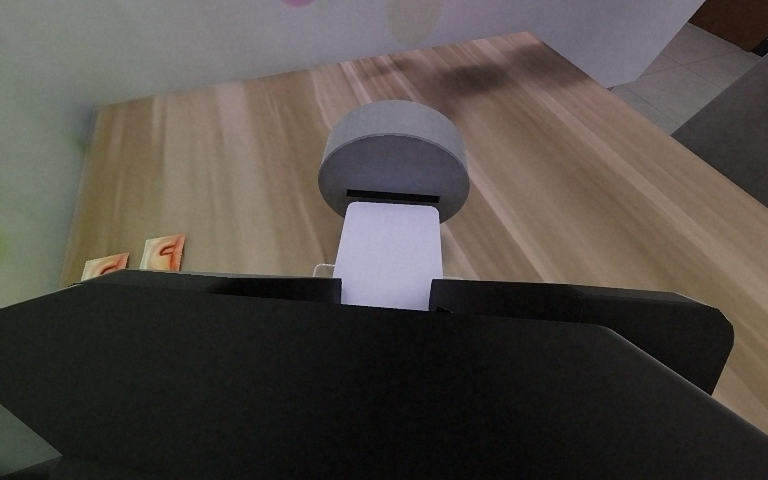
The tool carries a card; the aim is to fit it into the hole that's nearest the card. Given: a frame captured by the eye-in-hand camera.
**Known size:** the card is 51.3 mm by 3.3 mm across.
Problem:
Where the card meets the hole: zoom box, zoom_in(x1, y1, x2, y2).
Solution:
zoom_in(300, 180, 490, 370)
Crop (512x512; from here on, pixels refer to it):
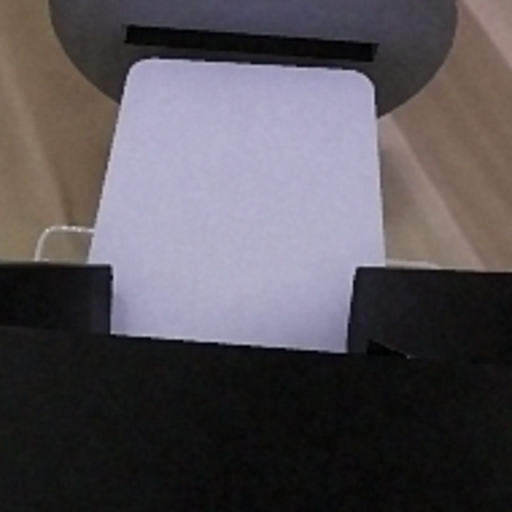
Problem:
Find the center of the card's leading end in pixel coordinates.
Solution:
[250, 69]
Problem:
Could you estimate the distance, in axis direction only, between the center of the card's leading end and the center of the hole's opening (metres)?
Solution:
0.005 m
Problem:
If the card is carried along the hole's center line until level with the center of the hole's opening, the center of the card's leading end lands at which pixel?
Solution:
[252, 50]
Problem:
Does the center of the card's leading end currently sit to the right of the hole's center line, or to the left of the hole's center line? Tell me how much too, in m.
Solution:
right, 0.001 m
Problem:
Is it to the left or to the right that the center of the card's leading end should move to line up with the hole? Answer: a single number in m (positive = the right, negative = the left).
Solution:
-0.001
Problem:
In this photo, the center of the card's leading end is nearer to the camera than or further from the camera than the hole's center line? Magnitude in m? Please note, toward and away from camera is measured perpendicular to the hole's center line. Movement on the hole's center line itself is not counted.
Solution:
further, 0.002 m
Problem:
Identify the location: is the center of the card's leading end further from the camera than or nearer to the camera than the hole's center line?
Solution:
further
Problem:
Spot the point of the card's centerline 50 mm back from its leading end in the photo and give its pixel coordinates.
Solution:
[235, 283]
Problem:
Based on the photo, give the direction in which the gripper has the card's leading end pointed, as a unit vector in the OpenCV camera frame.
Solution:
[0.08, -0.81, 0.58]
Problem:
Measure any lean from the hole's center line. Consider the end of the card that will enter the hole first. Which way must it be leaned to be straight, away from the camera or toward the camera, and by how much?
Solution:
Toward the camera, 7°
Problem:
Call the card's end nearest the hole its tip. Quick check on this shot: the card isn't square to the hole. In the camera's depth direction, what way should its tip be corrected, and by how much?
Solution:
Toward the camera, 7°
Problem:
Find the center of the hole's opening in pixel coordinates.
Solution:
[249, 43]
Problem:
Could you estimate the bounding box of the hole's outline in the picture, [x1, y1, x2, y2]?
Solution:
[121, 24, 379, 62]
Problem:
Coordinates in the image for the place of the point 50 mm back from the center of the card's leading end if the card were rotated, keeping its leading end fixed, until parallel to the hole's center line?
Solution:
[235, 295]
